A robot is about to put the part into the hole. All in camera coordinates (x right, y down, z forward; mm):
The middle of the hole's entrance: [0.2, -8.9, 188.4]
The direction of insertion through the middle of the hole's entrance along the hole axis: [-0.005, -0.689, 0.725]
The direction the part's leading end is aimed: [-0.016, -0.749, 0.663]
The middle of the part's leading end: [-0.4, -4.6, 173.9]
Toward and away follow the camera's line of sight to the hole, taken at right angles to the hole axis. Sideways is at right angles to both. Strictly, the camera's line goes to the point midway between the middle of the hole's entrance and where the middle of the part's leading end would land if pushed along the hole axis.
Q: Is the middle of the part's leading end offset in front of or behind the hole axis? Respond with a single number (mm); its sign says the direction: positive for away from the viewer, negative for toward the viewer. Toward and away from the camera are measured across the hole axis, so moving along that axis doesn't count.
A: -7
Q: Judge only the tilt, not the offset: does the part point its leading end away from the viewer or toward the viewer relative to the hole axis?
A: Toward
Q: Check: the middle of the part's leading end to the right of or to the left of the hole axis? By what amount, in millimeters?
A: Left, 1 mm
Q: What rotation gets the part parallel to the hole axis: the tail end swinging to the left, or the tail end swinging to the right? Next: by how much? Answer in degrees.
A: Left, 1 degree
